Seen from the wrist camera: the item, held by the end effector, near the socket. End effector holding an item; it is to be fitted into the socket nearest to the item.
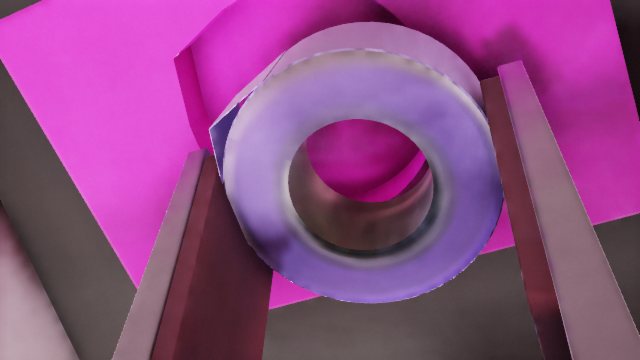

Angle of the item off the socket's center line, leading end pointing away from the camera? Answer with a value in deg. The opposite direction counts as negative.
0
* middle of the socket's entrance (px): [300, 107]
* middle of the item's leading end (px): [360, 142]
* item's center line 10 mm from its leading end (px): [354, 165]
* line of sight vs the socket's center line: 22°
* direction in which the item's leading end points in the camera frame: [0.15, -0.43, 0.89]
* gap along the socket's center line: 9 mm
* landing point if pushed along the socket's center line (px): [365, 124]
